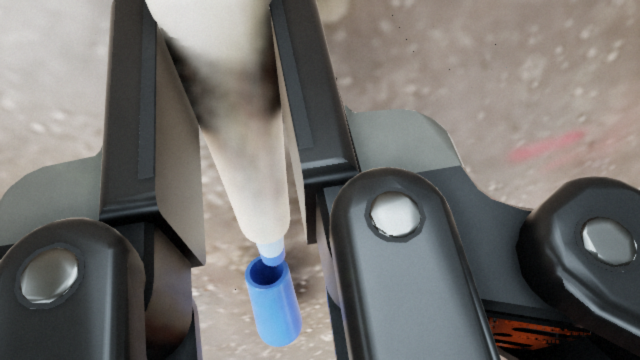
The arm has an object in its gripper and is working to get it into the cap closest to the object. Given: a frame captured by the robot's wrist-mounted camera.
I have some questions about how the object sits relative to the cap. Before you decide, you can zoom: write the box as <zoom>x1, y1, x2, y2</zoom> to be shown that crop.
<zoom>210, 190, 350, 330</zoom>
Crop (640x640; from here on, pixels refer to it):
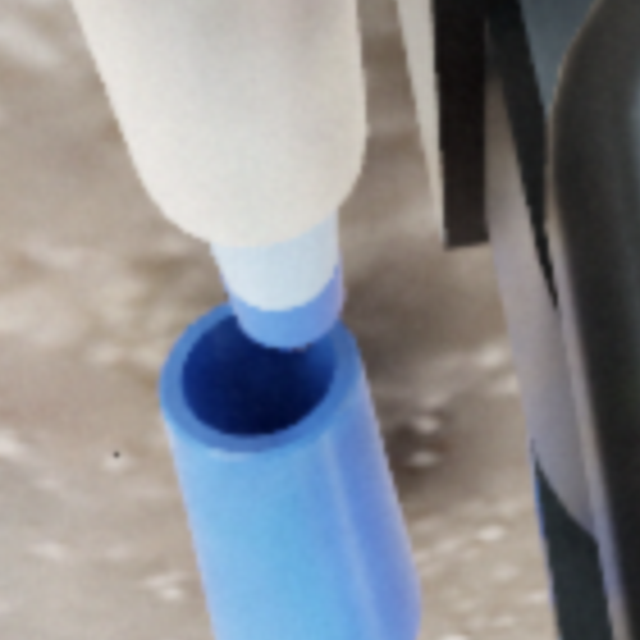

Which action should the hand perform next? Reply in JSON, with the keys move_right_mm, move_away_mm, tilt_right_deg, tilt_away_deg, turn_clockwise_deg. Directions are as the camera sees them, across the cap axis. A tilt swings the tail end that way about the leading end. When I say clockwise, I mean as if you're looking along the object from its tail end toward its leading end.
{"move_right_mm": -3.3, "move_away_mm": 0.1, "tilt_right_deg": 0, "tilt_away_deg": 13, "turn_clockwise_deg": 0}

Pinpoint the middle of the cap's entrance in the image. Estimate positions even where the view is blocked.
(258, 369)

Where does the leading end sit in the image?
(299, 340)

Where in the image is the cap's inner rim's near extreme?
(273, 433)

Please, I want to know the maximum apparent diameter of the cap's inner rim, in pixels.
160

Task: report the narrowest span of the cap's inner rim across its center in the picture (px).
125

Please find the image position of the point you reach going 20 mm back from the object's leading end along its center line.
(268, 207)

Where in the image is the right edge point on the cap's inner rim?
(335, 349)

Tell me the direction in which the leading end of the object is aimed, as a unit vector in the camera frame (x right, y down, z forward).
[0.01, 0.59, 0.80]

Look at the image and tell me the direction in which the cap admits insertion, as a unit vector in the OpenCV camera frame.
[0.06, 0.75, 0.66]

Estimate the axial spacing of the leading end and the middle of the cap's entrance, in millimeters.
2.2

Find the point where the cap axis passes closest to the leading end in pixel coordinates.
(254, 351)

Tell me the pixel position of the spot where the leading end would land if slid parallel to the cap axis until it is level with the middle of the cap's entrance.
(303, 359)
